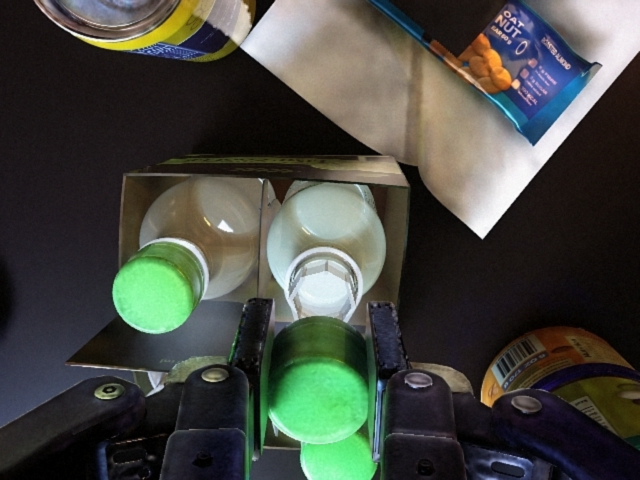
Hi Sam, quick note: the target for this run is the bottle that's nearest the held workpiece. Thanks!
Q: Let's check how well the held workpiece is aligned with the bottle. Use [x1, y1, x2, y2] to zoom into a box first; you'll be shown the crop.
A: [220, 200, 450, 430]
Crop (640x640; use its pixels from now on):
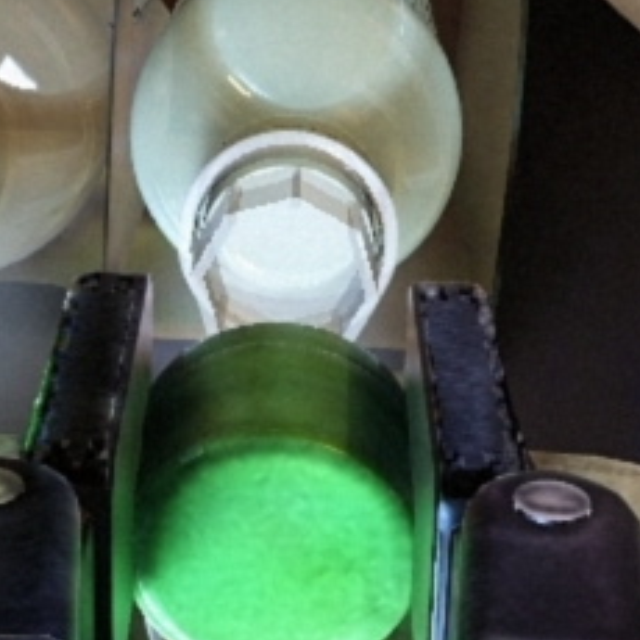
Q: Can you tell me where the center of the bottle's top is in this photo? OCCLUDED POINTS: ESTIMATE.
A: [284, 287]
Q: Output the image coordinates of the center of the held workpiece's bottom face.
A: [277, 446]
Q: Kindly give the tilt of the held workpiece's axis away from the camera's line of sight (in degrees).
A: 32.3°
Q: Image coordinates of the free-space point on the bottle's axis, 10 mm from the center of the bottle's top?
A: [282, 318]
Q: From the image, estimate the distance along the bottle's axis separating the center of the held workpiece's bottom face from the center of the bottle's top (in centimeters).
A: 3.68 cm
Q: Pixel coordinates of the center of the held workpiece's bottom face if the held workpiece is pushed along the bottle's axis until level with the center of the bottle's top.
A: [286, 310]
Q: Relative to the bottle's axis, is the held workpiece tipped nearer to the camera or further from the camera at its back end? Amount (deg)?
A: Further, 8.6°
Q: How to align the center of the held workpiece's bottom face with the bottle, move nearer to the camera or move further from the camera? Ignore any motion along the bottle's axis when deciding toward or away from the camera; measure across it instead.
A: Nearer
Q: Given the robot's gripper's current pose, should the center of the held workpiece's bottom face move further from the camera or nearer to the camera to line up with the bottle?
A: Nearer
